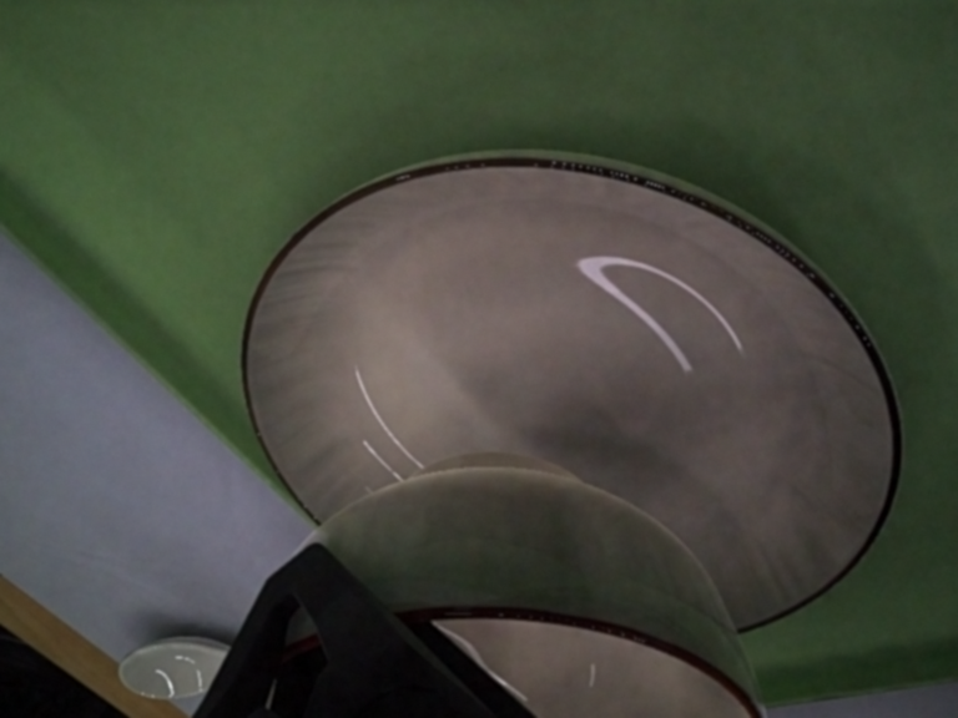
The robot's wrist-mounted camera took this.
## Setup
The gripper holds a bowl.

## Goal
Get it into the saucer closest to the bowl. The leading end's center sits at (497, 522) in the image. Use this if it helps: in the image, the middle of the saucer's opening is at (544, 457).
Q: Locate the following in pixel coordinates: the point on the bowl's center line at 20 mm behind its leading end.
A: (493, 584)

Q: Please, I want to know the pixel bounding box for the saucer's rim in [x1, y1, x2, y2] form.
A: [248, 168, 891, 646]

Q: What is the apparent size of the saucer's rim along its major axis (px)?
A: 657 px

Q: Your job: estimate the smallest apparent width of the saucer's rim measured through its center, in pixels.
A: 459 px

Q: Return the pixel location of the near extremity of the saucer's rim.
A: (627, 183)

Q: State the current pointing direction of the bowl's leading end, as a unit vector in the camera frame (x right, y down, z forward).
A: [0.06, -0.65, 0.76]

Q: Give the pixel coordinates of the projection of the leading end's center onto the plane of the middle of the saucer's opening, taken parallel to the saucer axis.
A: (509, 479)

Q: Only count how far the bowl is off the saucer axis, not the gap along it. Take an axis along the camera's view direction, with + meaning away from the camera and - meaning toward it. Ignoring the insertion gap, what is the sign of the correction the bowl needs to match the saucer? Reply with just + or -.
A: -

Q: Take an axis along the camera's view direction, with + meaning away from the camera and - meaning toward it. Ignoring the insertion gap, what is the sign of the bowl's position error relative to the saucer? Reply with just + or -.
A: +

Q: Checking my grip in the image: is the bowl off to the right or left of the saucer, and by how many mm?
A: Left, 8 mm

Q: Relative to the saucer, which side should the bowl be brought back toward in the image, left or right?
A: Right

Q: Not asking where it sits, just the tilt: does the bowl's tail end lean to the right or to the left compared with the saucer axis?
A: Right

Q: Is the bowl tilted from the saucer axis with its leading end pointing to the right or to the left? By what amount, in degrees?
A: Left, 10°
